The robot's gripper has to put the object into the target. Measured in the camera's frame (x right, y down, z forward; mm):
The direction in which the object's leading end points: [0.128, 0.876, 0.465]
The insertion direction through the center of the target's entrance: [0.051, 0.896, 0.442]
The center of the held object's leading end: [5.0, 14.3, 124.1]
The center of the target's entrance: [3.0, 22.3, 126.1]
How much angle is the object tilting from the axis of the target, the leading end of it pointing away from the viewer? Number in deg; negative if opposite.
2
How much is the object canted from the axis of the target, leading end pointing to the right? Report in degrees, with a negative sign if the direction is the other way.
4
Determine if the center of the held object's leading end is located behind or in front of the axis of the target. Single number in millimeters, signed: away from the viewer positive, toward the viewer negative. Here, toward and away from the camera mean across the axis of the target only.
2
